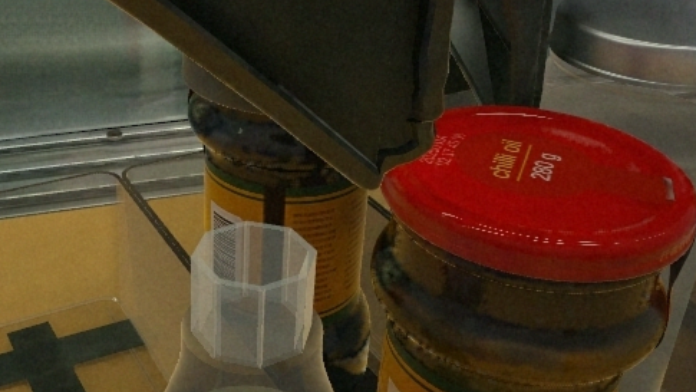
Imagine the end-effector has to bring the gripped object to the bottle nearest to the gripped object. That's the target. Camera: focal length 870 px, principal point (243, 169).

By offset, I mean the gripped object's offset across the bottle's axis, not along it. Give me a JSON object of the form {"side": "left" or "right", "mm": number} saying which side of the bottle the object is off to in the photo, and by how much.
{"side": "right", "mm": 1.7}

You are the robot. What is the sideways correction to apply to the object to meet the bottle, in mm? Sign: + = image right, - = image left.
-1.7 mm

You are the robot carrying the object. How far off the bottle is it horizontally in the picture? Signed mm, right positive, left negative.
+1.7 mm

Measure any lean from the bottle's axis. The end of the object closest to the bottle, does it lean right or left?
It leans left.

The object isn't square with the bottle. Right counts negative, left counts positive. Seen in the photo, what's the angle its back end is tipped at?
-4°

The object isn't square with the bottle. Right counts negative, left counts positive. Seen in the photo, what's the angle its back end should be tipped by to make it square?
4°
